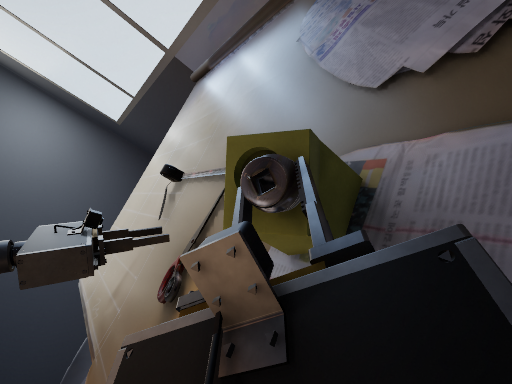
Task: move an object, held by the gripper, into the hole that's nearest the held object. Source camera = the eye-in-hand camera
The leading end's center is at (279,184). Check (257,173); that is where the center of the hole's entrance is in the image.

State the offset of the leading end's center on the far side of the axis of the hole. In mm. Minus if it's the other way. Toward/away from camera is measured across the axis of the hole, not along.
-22.6
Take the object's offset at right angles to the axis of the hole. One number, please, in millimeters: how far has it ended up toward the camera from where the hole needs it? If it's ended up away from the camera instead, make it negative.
+22.6 mm
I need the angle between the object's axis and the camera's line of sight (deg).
17
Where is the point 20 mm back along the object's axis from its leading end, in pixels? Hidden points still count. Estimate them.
(271,183)
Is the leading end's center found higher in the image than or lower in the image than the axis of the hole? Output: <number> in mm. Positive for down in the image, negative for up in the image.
2.9
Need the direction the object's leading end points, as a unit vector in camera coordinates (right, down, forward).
[0.37, 0.02, 0.93]
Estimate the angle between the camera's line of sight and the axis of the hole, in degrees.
25
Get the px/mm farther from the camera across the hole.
1.1
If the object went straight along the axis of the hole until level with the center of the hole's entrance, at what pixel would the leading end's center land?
(280,185)
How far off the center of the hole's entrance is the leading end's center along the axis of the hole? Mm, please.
2.5 mm
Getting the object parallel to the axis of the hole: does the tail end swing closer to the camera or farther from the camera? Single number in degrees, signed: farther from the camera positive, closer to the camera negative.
3
